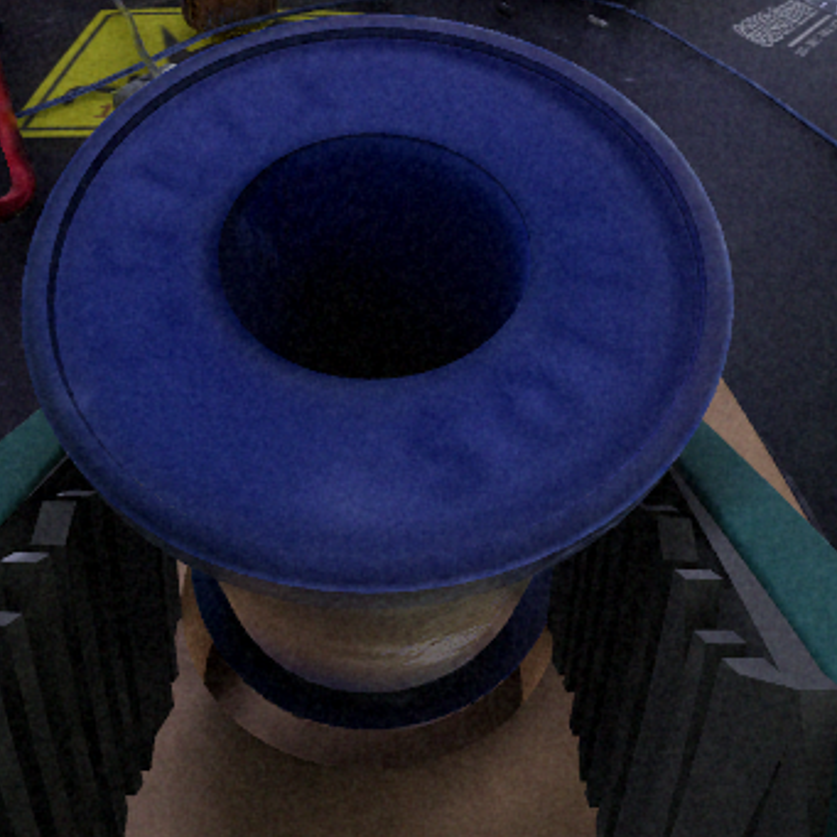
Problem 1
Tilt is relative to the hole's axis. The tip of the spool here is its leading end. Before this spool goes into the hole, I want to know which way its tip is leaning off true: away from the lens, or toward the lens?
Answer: Away from the lens
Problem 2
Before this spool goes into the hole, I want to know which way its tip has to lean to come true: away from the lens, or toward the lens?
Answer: Toward the lens
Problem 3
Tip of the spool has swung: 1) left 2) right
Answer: 2
